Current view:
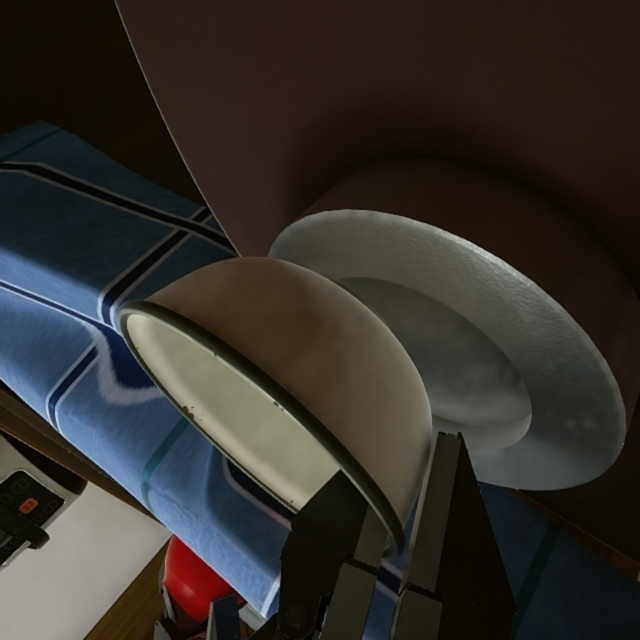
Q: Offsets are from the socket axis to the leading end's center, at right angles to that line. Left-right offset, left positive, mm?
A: 26.7 mm
